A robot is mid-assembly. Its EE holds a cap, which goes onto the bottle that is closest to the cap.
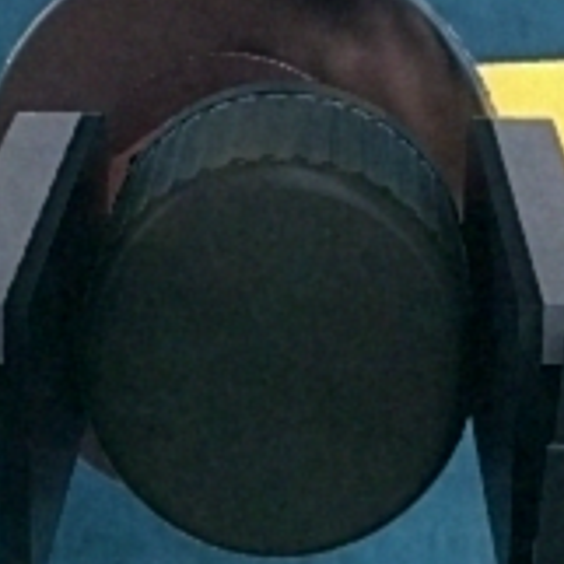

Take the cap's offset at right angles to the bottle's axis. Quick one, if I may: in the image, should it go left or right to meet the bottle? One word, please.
left

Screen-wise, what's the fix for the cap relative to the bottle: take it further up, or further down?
Take it further up on the screen.

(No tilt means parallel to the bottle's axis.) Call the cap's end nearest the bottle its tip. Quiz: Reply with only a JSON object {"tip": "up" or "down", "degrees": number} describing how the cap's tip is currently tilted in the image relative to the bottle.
{"tip": "up", "degrees": 17}

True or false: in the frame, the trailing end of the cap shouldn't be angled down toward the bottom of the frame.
True
